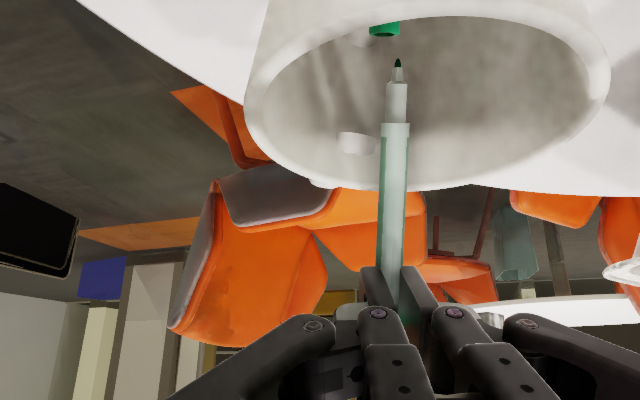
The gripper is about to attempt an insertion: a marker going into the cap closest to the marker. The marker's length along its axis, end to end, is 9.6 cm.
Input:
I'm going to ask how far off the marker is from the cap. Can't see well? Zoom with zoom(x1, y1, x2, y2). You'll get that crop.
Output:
zoom(280, 0, 460, 180)
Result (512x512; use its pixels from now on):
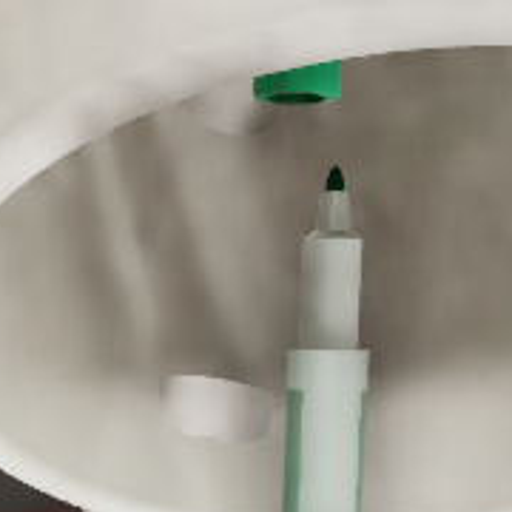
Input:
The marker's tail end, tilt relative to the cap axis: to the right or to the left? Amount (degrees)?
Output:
Right, 1°
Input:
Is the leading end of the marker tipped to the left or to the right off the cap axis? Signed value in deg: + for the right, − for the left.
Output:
-1
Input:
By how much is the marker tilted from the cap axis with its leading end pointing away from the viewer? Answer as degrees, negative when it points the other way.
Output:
-1
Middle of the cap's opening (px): [295, 98]
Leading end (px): [335, 165]
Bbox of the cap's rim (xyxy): [265, 93, 326, 103]
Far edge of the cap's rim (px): [296, 103]
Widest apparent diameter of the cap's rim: 62 px
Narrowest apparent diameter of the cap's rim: 10 px
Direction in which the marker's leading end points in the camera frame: [0.01, -0.98, -0.21]
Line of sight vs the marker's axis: 85°
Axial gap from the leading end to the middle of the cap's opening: 7 mm
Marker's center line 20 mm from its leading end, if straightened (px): [325, 336]
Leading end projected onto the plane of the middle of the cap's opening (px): [339, 100]
